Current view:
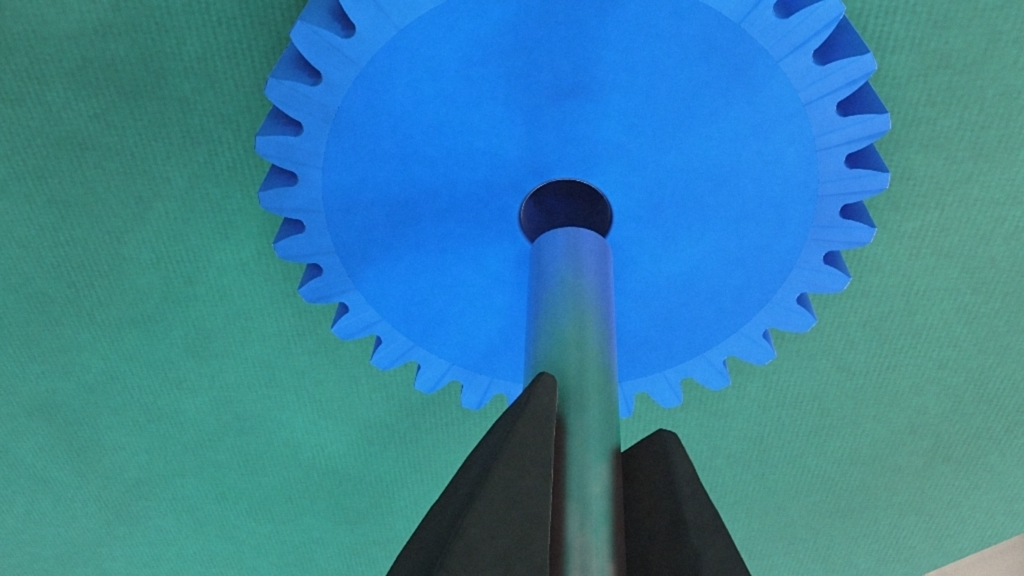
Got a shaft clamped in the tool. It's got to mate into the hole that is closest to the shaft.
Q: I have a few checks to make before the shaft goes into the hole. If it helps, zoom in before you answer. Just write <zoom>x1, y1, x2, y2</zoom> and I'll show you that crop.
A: <zoom>350, 80, 790, 520</zoom>
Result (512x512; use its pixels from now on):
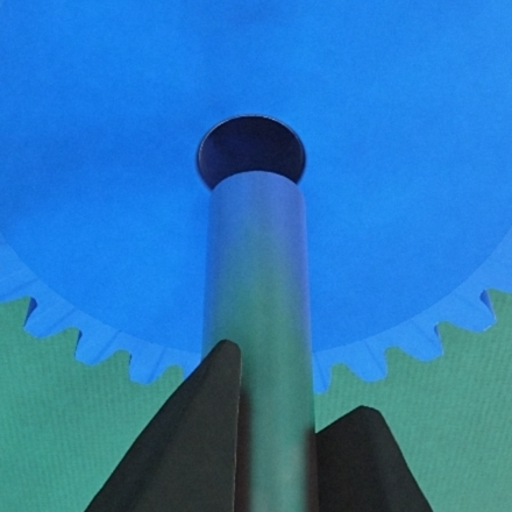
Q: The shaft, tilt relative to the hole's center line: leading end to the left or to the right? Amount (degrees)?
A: Right, 1 degree
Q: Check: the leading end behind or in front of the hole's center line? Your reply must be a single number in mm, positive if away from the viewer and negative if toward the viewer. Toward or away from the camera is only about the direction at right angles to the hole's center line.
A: -2
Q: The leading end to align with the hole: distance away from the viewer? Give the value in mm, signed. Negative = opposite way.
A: +2
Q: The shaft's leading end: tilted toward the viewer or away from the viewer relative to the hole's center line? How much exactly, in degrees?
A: Toward, 9 degrees
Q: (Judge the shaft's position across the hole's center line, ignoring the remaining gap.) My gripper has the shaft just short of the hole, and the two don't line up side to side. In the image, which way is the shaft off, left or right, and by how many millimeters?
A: Right, 1 mm
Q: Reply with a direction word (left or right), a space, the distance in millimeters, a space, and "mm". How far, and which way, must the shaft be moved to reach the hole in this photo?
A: left 1 mm
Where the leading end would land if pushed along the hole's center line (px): (255, 151)
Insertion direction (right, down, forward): [0.04, -0.64, 0.77]
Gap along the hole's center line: 11 mm
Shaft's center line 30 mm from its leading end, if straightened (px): (259, 384)
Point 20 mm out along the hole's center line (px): (251, 258)
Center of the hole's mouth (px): (250, 161)
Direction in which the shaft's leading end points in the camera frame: [0.05, -0.76, 0.65]
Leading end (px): (256, 203)
